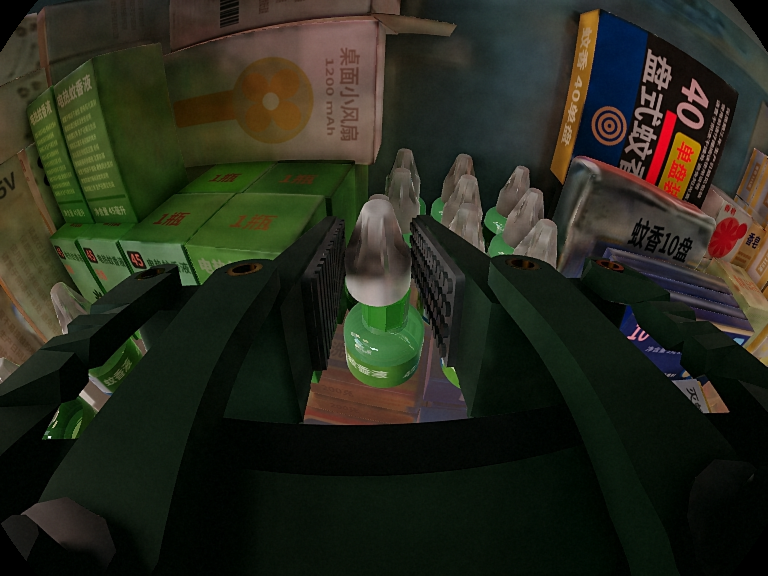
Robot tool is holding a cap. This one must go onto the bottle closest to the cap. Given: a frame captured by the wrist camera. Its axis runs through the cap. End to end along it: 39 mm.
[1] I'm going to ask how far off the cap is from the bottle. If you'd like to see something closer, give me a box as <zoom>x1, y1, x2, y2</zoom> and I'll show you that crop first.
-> <zoom>250, 160, 450, 360</zoom>
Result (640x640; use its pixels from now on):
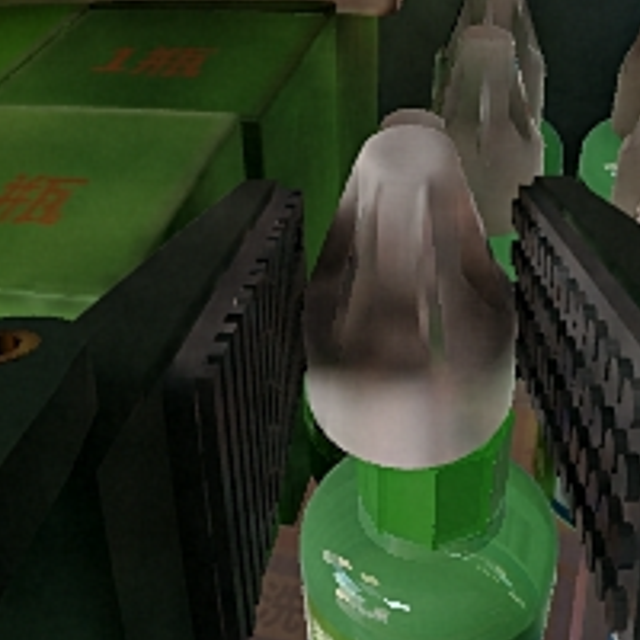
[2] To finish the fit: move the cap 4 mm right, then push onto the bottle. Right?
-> No. Swing the cap's top 10° away from the camera, pivoting on its lower end. Then make that move, and slide it straight on.
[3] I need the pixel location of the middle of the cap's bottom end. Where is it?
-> (410, 384)
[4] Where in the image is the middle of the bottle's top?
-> (435, 412)
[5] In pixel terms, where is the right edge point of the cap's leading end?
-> (513, 387)
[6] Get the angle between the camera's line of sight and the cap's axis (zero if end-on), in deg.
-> 38
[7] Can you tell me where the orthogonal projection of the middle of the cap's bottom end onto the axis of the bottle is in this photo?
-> (437, 384)
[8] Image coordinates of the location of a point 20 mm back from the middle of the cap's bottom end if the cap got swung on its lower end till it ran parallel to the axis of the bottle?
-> (413, 258)
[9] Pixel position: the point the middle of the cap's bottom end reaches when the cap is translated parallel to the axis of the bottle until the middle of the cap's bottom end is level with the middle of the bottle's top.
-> (409, 413)
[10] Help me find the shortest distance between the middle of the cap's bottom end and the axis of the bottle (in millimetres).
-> 4
